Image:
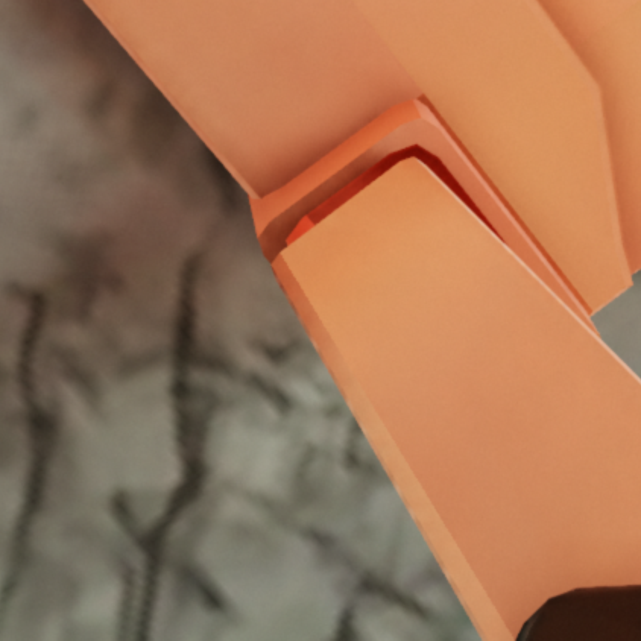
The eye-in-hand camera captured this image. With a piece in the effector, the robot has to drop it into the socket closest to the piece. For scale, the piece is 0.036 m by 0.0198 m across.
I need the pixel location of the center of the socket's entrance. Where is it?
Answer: (437, 297)

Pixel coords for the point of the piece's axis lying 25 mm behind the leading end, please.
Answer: (503, 425)

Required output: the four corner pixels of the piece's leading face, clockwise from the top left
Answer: (264, 264), (414, 150), (584, 390), (445, 502)

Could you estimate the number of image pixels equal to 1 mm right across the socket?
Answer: 8.7

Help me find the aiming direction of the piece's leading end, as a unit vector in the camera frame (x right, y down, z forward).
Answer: [-0.32, -0.14, 0.94]

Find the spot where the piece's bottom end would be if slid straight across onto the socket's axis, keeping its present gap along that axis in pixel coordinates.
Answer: (453, 336)

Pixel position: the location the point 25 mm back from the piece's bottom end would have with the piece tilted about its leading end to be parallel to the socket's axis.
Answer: (480, 459)

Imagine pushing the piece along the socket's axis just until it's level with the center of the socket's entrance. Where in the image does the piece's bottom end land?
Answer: (415, 290)

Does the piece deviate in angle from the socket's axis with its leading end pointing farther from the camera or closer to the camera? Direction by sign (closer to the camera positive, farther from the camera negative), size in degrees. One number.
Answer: -5

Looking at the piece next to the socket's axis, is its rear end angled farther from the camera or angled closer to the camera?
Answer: Closer

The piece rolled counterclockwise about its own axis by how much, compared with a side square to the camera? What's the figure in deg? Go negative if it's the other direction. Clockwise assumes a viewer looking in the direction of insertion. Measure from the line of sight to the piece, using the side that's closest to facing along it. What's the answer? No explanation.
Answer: -1

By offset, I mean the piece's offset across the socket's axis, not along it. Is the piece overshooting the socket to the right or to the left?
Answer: left

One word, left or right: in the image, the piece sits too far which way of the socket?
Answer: left

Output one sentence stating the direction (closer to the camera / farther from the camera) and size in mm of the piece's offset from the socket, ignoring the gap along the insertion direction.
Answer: The piece is 1.9 mm closer to the camera.

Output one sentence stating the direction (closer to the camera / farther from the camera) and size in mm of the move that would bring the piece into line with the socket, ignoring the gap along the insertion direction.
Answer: Move it 1.9 mm farther from the camera.

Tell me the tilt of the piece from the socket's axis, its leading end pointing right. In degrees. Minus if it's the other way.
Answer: -7

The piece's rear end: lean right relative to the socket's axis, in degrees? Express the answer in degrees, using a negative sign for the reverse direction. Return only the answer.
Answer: 7

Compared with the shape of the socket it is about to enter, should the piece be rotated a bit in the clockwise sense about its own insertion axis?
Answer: No
